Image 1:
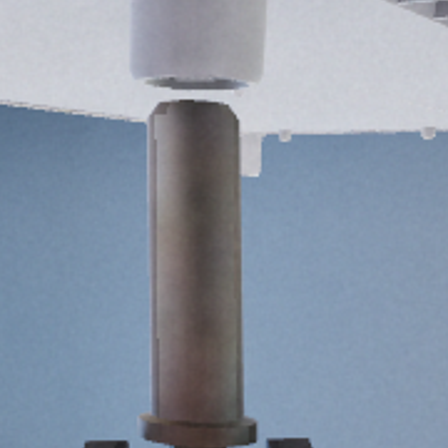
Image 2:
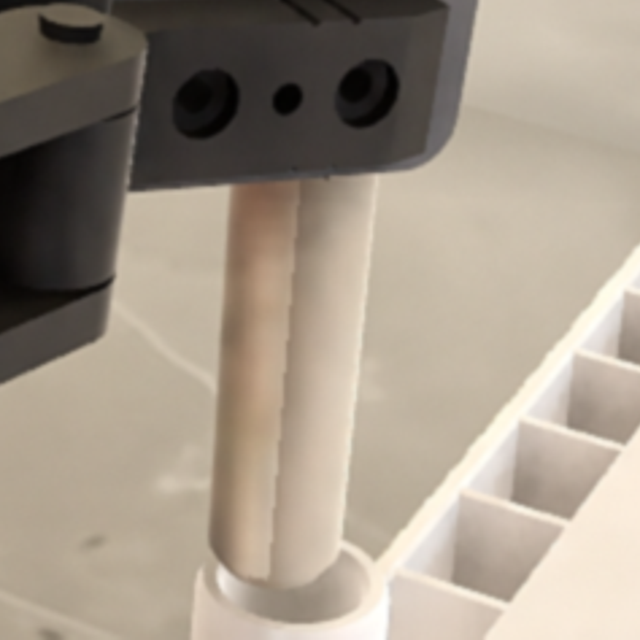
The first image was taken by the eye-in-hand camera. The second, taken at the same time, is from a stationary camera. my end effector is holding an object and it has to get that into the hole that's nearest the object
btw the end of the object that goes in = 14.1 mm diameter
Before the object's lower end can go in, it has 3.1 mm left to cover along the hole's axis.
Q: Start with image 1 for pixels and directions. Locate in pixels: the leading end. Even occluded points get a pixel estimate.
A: [193, 102]
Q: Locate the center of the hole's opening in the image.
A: [196, 84]
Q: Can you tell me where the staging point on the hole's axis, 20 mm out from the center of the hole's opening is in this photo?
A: [192, 217]
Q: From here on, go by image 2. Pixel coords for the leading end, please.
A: [269, 562]
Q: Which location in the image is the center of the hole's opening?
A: [293, 578]
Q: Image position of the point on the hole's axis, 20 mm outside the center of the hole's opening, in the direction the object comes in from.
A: [308, 413]
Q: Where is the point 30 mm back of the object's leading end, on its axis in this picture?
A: [291, 306]
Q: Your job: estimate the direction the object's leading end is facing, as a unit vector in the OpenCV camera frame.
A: [-0.06, 0.90, 0.42]
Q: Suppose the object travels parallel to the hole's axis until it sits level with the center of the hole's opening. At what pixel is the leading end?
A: [267, 587]
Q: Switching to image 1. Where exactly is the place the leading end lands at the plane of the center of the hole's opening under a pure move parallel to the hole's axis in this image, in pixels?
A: [194, 81]
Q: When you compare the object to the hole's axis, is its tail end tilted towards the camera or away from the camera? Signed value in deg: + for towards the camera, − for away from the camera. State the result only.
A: -0.4
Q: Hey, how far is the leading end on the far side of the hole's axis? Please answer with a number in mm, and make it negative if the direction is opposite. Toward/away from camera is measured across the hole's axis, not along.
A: -3.2
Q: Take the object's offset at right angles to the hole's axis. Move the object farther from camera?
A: Yes
